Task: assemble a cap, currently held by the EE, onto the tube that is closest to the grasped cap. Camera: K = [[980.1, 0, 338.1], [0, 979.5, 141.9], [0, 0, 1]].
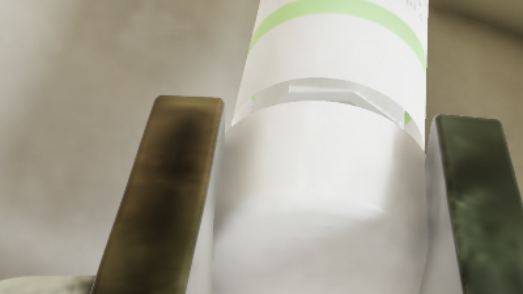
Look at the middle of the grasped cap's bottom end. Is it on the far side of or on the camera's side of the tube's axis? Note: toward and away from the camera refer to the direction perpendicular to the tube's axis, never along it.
Camera's side
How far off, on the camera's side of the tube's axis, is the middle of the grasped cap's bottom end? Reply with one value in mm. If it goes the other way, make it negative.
+4.4
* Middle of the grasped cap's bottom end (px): x=321, y=178
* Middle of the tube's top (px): x=326, y=148
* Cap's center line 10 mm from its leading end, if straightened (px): x=313, y=247
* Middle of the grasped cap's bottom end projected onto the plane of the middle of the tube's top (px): x=327, y=122
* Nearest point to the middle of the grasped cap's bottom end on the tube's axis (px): x=320, y=204
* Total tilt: 2 degrees
